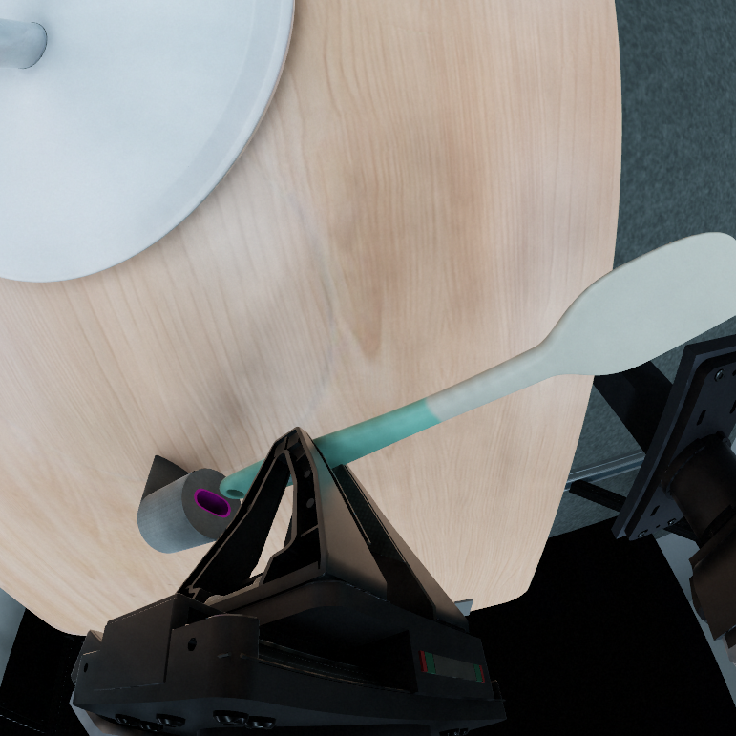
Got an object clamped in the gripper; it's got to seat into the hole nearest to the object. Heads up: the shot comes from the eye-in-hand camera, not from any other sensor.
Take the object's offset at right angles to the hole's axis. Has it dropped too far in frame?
No
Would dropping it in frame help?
Yes
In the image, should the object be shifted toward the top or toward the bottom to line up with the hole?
Toward the bottom
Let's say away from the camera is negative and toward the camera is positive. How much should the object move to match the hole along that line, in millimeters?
-2.5 mm
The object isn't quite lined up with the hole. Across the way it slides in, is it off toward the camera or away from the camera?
toward
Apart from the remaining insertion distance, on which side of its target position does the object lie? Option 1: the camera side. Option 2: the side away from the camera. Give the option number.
1
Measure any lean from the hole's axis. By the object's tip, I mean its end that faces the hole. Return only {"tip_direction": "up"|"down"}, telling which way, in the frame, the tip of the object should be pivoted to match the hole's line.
{"tip_direction": "down"}
